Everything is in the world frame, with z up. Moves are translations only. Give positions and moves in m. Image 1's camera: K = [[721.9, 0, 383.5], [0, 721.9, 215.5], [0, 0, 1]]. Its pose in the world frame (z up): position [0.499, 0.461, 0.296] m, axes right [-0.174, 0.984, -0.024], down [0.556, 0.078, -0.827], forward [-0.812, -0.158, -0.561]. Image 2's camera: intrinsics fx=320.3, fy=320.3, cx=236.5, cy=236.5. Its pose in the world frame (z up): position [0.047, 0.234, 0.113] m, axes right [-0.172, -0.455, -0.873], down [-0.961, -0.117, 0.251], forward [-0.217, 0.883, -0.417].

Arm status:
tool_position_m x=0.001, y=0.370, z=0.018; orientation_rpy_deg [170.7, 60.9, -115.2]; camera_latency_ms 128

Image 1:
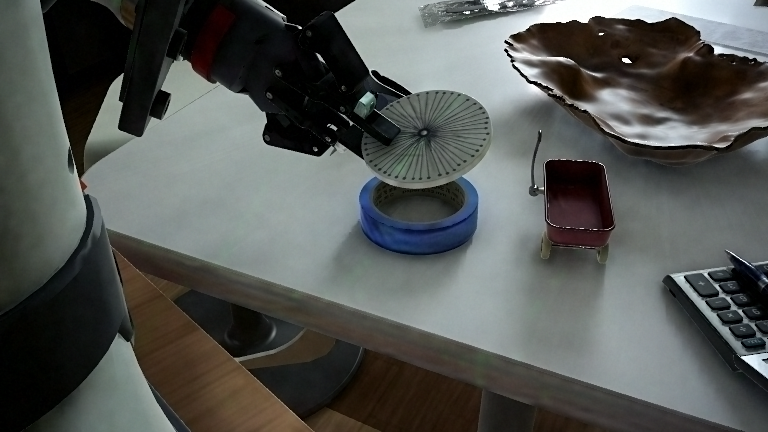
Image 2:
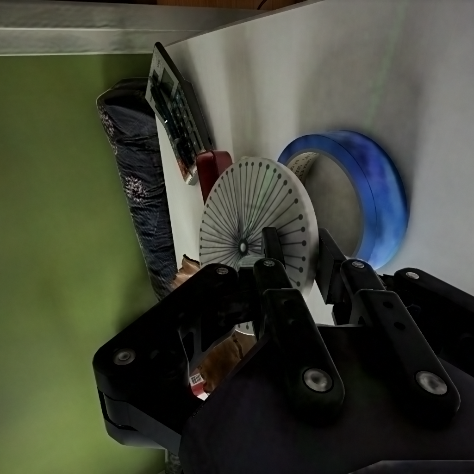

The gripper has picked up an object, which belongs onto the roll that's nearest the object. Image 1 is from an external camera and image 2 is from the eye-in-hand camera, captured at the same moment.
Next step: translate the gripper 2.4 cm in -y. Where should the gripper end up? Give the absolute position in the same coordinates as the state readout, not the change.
x=0.001, y=0.346, z=0.018
